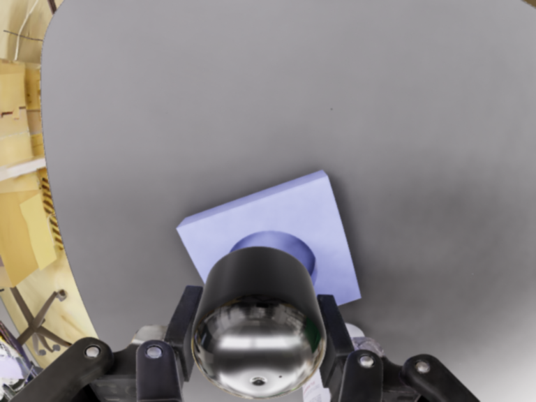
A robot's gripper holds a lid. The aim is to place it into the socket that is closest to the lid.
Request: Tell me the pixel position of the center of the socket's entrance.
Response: (271, 273)
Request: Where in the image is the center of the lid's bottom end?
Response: (259, 293)
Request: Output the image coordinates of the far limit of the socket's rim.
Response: (267, 308)
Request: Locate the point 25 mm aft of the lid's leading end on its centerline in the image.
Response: (258, 328)
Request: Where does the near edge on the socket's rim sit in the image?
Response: (274, 230)
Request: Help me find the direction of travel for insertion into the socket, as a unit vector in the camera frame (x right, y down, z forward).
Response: [0.04, -0.29, 0.96]
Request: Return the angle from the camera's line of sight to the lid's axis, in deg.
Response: 36.3
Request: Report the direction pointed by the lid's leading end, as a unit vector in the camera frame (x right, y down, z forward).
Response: [-0.02, -0.29, 0.96]
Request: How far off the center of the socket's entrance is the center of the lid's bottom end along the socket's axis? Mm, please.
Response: 26.8 mm
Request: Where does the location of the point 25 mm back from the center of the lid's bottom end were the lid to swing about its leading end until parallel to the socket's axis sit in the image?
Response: (255, 328)
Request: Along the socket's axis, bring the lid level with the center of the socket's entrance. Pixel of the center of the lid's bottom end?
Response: (262, 266)
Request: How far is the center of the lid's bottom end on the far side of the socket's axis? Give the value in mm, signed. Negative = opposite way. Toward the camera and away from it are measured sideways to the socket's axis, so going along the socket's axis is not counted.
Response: -4.3
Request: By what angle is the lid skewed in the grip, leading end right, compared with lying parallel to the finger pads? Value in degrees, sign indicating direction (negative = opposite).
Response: +0.1
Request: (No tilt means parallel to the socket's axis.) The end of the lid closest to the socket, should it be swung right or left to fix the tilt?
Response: It should be swung right.
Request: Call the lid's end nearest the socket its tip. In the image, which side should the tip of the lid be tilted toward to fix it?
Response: Right
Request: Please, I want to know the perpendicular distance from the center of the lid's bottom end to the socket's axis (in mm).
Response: 7.0
